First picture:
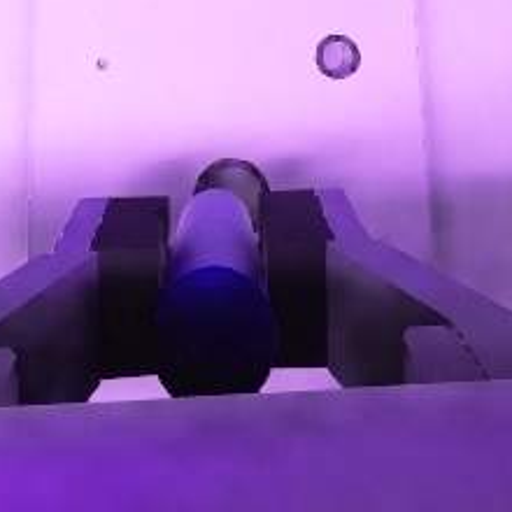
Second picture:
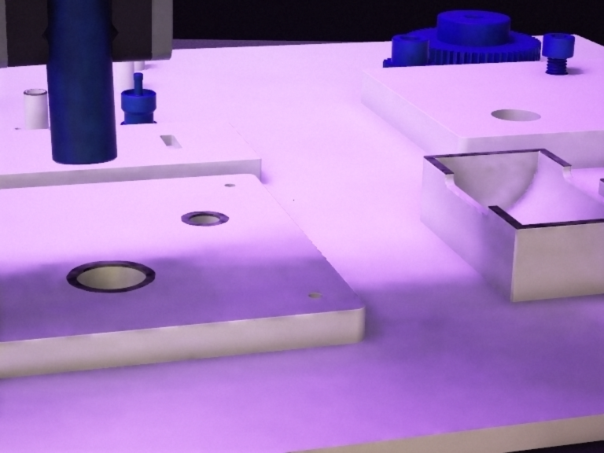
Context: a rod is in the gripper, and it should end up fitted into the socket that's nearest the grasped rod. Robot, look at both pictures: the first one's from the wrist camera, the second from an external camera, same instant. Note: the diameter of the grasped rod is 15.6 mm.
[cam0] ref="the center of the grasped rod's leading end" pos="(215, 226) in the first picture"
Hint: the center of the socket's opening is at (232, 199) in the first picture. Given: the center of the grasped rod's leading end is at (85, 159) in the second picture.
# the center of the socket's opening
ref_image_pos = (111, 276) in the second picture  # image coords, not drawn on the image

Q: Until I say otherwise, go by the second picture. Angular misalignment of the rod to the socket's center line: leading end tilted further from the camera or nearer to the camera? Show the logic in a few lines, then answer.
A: If it were straight, the rod would be seen about 74° from end-on
It's seen about 81° from end-on
Its rear end leans 81 - 74 = 7° further from the camera, so its leading end points nearer to the camera
=> Nearer
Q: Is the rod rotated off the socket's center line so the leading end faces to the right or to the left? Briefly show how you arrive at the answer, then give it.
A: Leading end at (85, 159)
30 mm back along its center line: (77, 34)
If it were straight, that would be at (81, 37)
The difference has a component of 3.4 px to the left
At about 4.29 px/mm, that's 3.4 / 4.29 = 0.8 mm
Its rear end leans asin(0.8 / 30) = 2° that way, so its leading end points to the right
=> Right
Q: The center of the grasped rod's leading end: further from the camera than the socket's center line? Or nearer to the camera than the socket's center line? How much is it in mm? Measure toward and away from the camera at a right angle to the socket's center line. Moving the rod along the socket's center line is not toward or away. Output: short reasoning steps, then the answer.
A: The second picture: leading end at (85, 159), socket at (111, 276)
The first picture: leading end at (215, 226), socket at (232, 199)
Let g be the gap along the axis, d the offset away from the second picture's camera, and s the offset to the right in the second picture
s ≈ -5.5 mm
In the second picture it looks 28.4 mm out along the axis: 0.93 g + 0.36 d = 28.4
In the first picture it looks 4.7 mm out along the axis: 0.33 g - 0.92 d + 0.22 s = 4.7
Solving: g = 29.0 mm, d = 4.0 mm
=> Further, 4.0 mm
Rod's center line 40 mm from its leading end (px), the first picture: (214, 307)
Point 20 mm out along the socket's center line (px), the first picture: (236, 230)
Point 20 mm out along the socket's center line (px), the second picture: (109, 199)
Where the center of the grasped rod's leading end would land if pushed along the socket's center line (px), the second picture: (88, 271)
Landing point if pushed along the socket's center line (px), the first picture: (214, 182)
